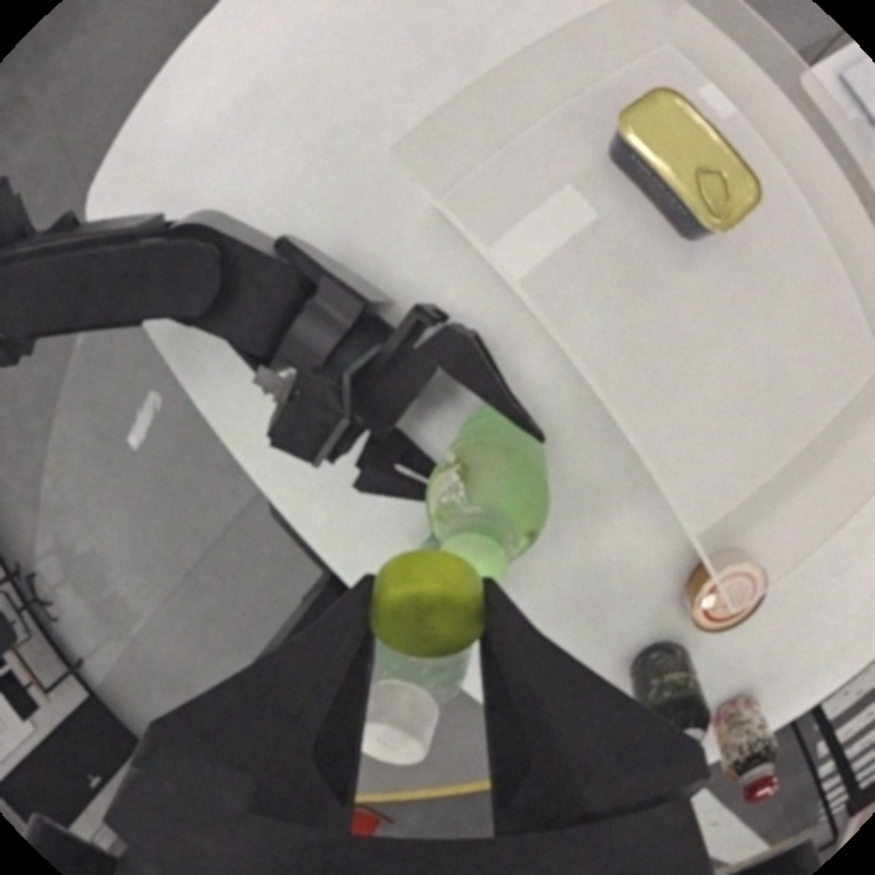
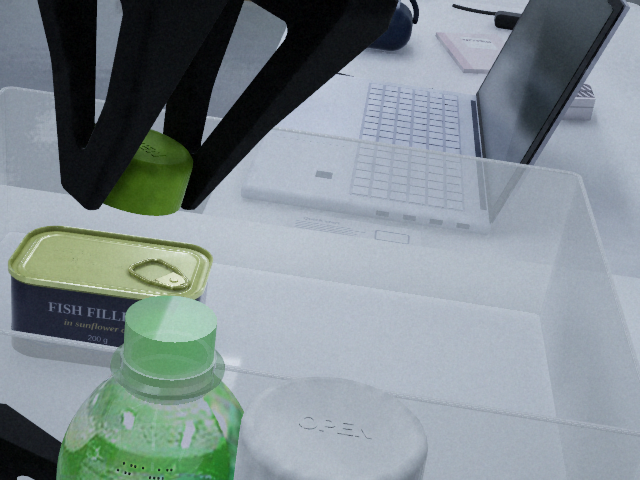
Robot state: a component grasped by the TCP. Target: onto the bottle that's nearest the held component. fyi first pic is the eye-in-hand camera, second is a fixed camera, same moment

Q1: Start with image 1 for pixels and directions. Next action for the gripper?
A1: Tilt the component's tail end 12° to the left and 4° nearer to the camera, pivoting on its leading end. Move the component 10.7 mm to the right and 11.3 mm further from the camera. Then guide it straight on.
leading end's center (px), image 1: (428, 590)
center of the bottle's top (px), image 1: (472, 563)
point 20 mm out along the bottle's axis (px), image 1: (464, 596)
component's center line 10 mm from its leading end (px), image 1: (427, 617)
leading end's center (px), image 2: (127, 189)
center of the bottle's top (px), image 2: (171, 317)
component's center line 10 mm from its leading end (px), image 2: (137, 155)
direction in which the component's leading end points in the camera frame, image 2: [-0.33, 0.87, 0.36]
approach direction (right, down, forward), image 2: [-0.12, 0.89, 0.43]
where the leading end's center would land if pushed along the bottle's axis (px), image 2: (120, 304)
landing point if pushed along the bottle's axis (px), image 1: (451, 529)

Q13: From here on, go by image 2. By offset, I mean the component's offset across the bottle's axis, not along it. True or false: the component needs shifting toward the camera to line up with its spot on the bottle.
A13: True

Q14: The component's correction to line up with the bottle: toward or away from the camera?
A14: Toward
